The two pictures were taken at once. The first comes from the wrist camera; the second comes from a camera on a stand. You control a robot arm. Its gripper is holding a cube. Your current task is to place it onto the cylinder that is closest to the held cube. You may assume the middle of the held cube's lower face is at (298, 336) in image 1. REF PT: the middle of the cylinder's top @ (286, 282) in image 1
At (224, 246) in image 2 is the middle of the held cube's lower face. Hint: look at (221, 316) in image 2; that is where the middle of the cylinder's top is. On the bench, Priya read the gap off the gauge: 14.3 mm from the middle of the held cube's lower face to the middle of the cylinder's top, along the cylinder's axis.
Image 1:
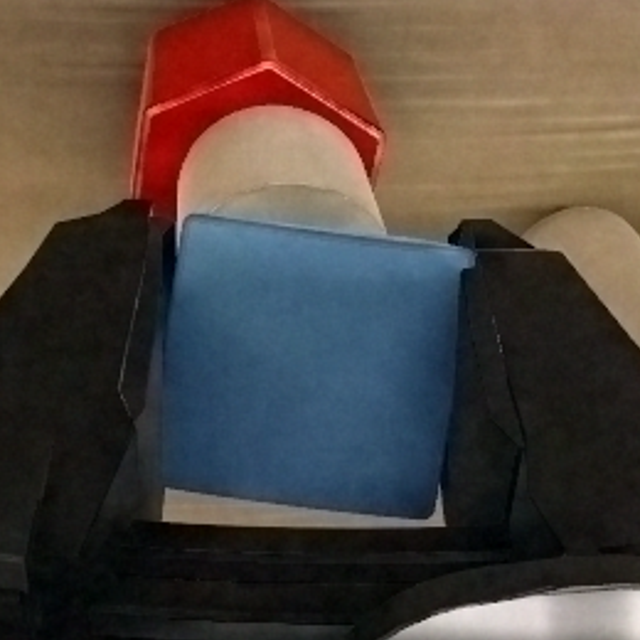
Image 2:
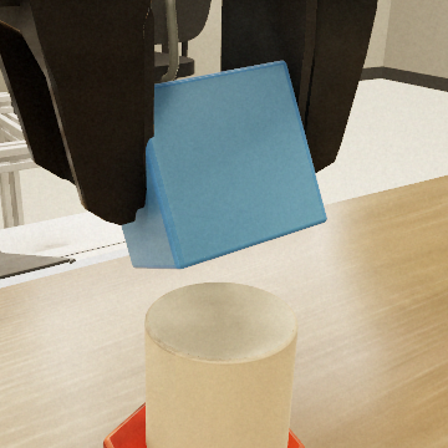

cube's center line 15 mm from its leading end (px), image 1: (302, 353)
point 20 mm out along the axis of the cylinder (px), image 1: (298, 365)
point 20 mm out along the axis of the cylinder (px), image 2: (224, 219)
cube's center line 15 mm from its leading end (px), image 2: (202, 167)
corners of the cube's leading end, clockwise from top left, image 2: (130, 269), (257, 229), (330, 221), (179, 270)
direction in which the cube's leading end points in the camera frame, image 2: [0.27, 0.96, 0.06]
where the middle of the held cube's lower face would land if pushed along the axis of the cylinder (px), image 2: (222, 314)
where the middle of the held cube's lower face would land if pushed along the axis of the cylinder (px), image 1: (290, 279)

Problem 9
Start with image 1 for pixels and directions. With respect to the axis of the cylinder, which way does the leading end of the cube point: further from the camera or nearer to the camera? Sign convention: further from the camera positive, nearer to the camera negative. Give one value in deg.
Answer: +25.6

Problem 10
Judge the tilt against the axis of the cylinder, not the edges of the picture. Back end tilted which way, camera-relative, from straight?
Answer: Toward the camera.

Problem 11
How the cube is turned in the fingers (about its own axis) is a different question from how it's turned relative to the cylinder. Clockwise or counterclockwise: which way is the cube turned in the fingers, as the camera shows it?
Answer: clockwise

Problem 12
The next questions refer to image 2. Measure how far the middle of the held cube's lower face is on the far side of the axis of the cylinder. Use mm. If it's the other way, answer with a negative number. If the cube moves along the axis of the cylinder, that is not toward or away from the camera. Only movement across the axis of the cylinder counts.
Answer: +0.7

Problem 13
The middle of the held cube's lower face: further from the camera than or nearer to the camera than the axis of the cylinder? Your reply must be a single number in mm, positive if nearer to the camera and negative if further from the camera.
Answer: -0.7

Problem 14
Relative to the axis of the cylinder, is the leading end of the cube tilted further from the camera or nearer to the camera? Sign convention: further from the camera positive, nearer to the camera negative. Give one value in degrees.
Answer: -19.2

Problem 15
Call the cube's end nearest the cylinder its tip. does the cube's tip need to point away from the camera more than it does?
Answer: yes
